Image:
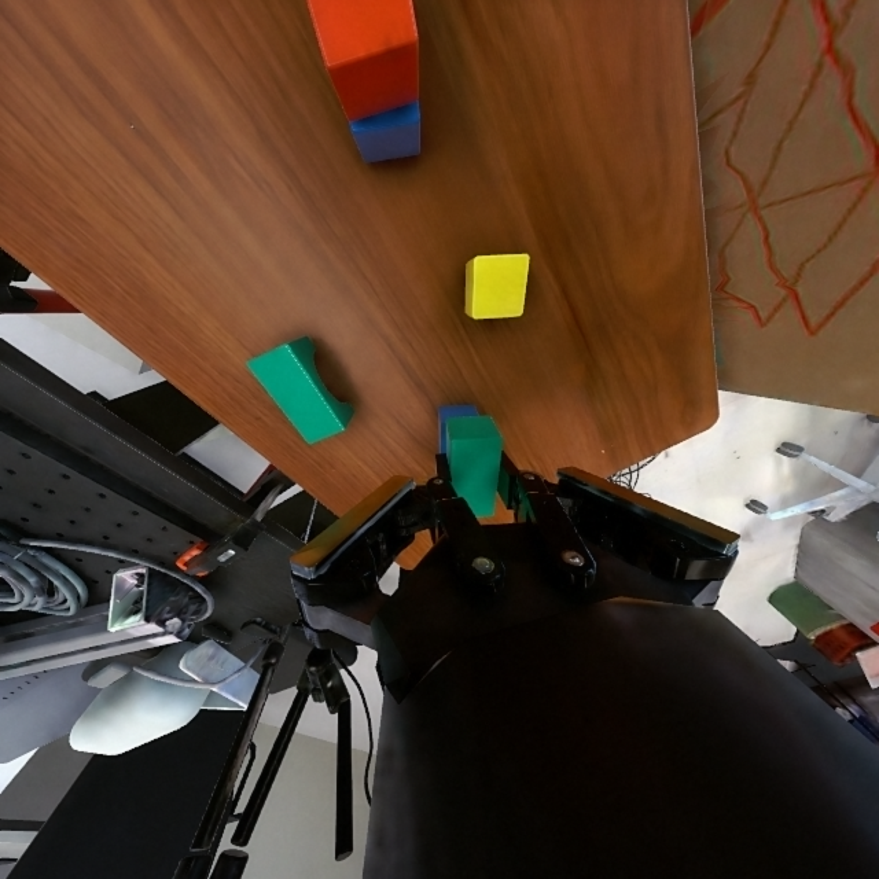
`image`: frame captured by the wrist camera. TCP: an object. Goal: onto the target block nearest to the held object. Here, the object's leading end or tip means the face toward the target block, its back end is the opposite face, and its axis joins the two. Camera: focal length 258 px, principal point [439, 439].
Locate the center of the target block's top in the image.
[460, 458]
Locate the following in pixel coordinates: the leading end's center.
[466, 455]
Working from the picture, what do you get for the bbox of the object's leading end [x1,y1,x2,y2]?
[445, 414, 491, 489]
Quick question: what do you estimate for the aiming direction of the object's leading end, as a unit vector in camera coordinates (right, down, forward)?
[-0.05, -0.51, 0.86]
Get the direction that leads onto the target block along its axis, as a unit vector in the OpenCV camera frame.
[-0.06, -0.50, 0.87]
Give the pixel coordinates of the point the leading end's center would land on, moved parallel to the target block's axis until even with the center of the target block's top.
[464, 447]
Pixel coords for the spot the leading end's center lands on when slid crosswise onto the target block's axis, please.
[462, 466]
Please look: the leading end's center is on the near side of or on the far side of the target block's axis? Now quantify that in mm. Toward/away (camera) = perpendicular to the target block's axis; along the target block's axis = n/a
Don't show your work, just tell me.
near side, 8.0 mm
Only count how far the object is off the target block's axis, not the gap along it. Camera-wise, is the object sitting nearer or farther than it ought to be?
nearer
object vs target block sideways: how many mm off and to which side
4.9 mm, right
